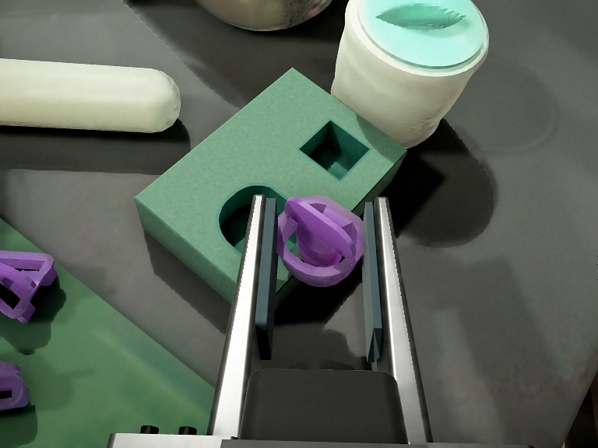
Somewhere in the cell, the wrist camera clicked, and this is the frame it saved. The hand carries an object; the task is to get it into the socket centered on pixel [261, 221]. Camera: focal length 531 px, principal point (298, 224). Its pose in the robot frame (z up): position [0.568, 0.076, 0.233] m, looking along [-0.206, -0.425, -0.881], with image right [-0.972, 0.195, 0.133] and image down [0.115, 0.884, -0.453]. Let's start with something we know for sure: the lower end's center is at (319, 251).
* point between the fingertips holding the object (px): (319, 220)
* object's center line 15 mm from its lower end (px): (319, 228)
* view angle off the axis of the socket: 28 degrees
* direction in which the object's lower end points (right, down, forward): [0.02, 0.52, 0.86]
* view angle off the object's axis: 28 degrees
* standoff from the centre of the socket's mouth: 11.8 mm
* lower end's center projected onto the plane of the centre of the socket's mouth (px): (313, 265)

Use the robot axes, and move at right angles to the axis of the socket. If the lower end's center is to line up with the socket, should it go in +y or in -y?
-y

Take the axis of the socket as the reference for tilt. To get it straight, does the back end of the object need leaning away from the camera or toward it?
Toward the camera

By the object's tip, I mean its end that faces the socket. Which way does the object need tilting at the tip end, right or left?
Left

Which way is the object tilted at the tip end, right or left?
Right

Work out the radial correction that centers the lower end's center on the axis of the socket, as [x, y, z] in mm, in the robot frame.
[15.3, -19.5, 0.0]

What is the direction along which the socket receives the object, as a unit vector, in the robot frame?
[0.00, 0.00, -1.00]

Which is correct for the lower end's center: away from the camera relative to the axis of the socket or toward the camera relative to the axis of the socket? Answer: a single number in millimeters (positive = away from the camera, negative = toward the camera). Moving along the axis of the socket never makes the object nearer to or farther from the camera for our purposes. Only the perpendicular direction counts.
-11.4
